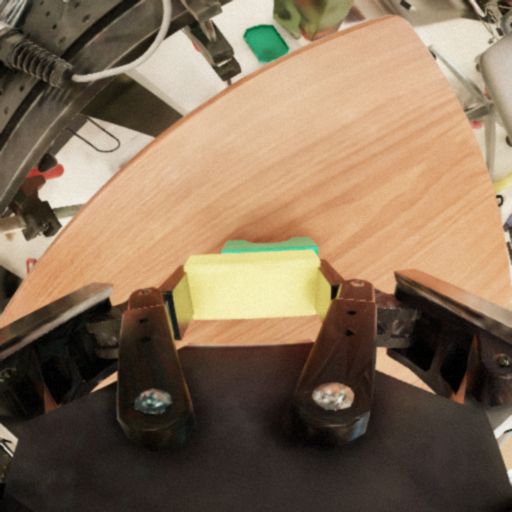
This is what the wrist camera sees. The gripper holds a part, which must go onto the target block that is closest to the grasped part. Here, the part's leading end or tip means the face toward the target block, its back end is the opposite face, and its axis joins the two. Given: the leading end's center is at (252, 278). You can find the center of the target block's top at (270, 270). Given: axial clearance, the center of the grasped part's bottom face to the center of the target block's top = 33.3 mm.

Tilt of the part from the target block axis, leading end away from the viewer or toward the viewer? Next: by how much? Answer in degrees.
toward, 6°
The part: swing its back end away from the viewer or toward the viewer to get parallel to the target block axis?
toward
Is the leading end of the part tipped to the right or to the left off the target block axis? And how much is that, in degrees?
left, 1°
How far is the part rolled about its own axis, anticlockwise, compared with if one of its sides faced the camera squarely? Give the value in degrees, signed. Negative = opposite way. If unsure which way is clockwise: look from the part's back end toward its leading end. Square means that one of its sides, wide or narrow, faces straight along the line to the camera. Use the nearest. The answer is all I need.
+4
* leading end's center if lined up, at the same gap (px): (273, 292)
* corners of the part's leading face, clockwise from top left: (189, 254), (313, 248), (311, 300), (197, 304)
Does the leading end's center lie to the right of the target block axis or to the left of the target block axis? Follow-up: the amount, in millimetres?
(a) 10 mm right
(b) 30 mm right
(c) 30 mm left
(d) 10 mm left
d
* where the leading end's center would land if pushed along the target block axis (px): (254, 259)
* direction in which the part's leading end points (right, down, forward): [0.00, -0.37, 0.93]
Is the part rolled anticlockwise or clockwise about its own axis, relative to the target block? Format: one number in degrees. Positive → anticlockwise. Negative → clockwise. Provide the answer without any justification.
-1
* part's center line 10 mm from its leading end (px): (252, 288)
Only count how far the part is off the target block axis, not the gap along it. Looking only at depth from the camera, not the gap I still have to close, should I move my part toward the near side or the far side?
Toward the far side.
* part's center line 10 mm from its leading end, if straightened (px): (252, 286)
